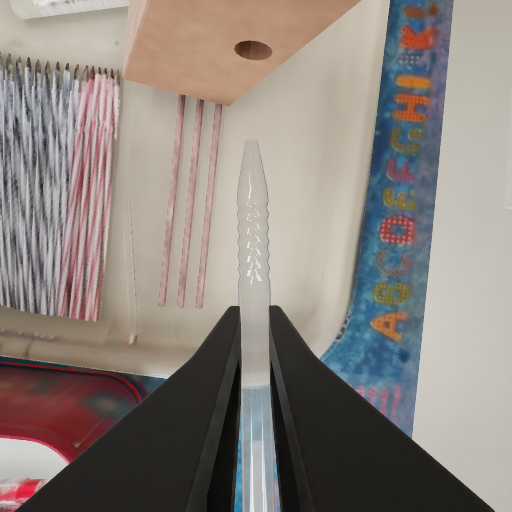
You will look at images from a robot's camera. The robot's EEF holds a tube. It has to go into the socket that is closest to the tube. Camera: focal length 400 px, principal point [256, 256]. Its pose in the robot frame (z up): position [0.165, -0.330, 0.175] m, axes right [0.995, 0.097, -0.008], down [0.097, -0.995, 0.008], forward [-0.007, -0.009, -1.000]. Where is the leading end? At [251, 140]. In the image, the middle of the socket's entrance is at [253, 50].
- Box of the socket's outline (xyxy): [234, 40, 272, 60]
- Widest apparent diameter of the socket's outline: 38 px
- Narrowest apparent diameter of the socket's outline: 19 px
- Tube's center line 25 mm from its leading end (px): [253, 224]
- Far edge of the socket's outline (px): [252, 60]
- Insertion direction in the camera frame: [0.10, -1.00, -0.01]
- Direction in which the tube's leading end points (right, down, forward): [-0.02, -1.00, 0.00]
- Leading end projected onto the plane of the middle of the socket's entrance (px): [260, 44]
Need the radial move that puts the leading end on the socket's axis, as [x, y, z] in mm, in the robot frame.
[-2.3, 0.0, -4.0]
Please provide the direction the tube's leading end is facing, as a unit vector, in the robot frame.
[-0.12, 0.99, -0.01]
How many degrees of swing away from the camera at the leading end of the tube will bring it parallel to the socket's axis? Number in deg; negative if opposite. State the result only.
-1
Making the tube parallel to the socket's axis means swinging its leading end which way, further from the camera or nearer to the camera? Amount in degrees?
Nearer, 1°
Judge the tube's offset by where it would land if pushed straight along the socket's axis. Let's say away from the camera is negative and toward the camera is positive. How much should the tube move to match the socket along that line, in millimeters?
-4.1 mm
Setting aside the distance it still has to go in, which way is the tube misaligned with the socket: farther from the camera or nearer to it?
Nearer
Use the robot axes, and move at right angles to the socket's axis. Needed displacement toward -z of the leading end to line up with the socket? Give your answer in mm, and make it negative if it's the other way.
+4.0
